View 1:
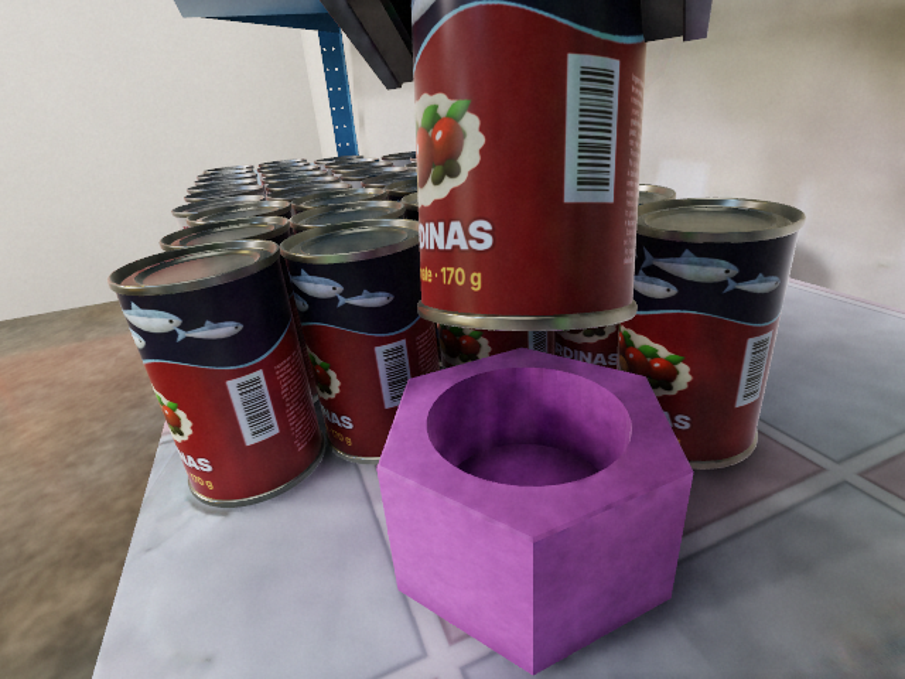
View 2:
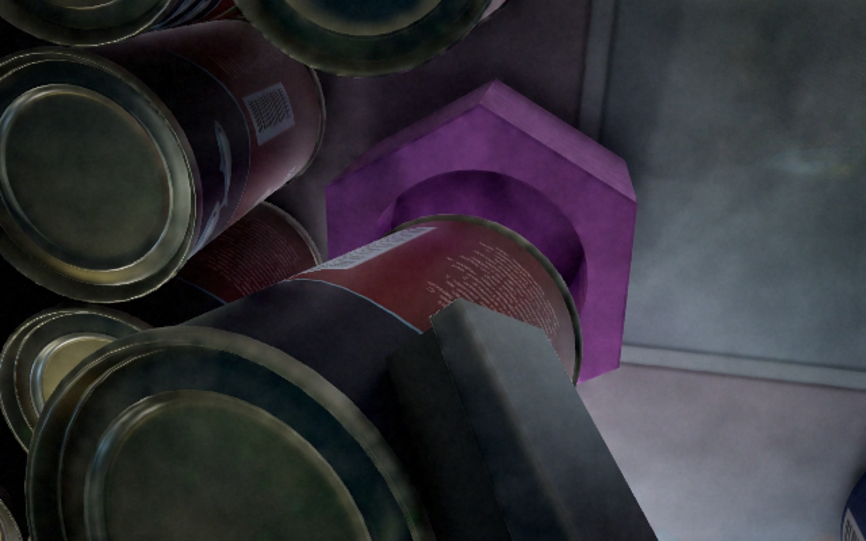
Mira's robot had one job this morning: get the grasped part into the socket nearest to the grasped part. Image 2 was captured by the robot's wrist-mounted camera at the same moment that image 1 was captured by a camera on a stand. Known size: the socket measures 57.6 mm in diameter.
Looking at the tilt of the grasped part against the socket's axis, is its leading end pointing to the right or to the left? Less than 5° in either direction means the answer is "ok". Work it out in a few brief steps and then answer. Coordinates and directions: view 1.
Leading end at [523, 311]
50 mm back along its center line: [525, 102]
If it were straight, that would be at [521, 96]
The difference has a component of 4.3 px to the right
At about 4.48 px/mm, that's 4.3 / 4.48 = 1.0 mm
Its tail end leans asin(1.0 / 50) = 1° that way, so its leading end points to the left
Answer: ok

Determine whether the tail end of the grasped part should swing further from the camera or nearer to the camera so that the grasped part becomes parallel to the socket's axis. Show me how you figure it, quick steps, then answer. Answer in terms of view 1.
If it were straight, the grasped part would be seen about 67° from end-on
It's seen about 81° from end-on
Its tail end leans 81 - 67 = 14° further from the camera, so its leading end points nearer to the camera
Answer: nearer
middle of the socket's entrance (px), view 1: [525, 416]
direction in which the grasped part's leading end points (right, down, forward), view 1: [0.02, 0.98, 0.21]
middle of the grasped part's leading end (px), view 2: [456, 337]
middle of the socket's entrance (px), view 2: [473, 279]
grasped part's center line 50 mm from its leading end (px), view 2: [356, 430]
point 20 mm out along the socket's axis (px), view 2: [464, 311]
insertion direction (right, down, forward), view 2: [0.16, -0.36, 0.92]
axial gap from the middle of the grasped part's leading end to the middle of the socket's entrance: 32.9 mm
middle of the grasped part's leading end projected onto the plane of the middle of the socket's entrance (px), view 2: [474, 281]
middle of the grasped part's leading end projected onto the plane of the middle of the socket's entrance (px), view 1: [524, 416]
